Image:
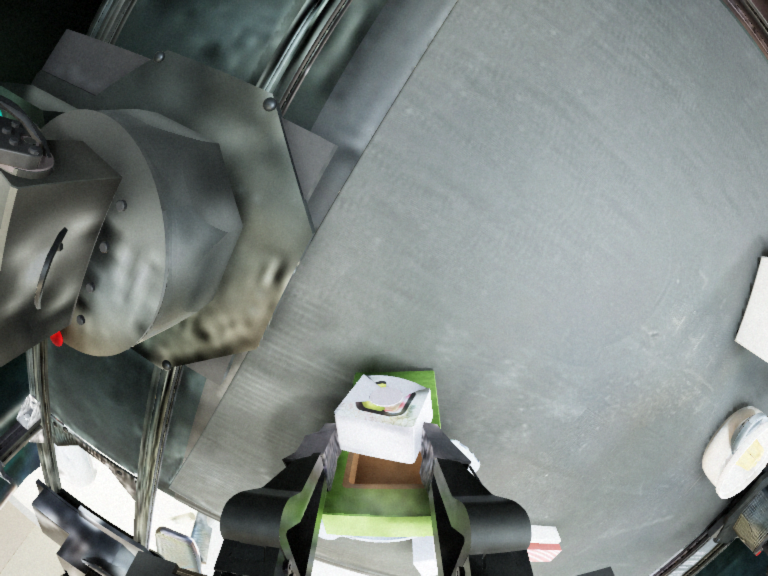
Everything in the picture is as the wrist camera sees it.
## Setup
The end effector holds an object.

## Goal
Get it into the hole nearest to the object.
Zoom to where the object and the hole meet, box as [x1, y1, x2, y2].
[330, 380, 490, 540]
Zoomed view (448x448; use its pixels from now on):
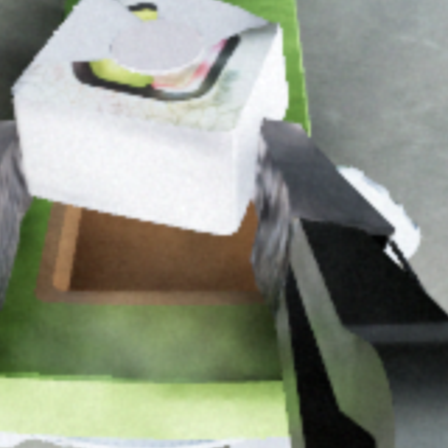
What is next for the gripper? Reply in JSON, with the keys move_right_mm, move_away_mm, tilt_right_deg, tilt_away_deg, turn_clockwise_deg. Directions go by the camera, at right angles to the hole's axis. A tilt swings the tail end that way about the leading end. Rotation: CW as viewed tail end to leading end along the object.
{"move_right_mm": -0.2, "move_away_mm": -0.2, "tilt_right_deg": 0, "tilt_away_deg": 0, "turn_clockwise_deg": -16}
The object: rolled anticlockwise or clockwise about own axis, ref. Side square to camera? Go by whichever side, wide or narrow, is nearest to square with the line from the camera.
Clockwise
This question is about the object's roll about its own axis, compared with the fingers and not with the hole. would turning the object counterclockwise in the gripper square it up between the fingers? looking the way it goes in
yes
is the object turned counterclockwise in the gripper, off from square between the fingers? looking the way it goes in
no
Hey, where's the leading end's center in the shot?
(164, 146)
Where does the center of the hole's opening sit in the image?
(168, 213)
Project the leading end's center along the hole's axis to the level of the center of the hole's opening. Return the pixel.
(169, 212)
